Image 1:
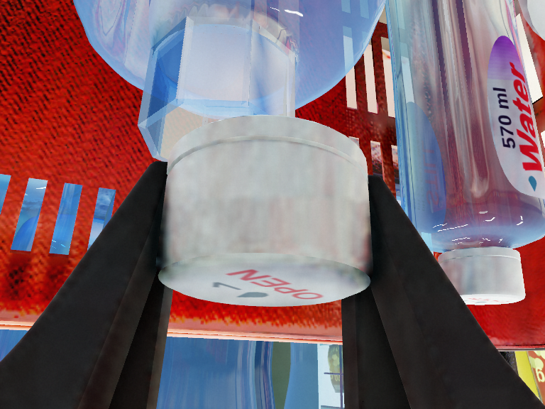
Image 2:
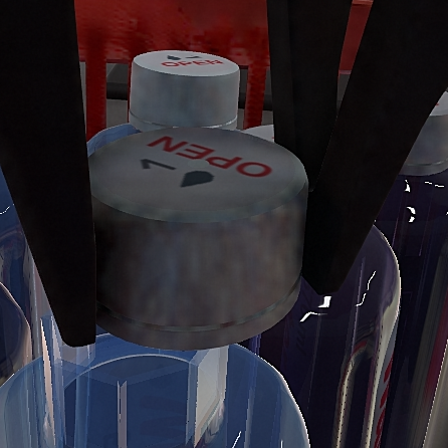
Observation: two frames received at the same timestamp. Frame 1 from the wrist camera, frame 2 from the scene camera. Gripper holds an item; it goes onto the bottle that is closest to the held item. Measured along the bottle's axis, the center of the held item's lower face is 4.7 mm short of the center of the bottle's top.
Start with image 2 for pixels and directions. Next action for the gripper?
Move the item 8.0 mm left and 2.2 mm towards the camera. Then guide it straight on.
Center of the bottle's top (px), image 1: [219, 144]
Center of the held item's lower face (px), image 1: [267, 171]
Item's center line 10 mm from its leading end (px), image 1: [266, 227]
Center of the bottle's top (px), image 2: [137, 318]
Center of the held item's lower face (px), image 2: [194, 280]
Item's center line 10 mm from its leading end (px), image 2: [196, 223]
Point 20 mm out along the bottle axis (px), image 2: [138, 199]
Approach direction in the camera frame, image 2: [-0.13, 0.92, 0.38]
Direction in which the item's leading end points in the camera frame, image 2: [-0.12, 0.93, 0.36]
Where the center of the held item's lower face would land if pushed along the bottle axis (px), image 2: [193, 305]
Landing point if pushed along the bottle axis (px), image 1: [268, 146]
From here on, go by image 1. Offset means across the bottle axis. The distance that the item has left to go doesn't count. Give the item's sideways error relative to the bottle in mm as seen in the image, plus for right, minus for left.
+8.3 mm
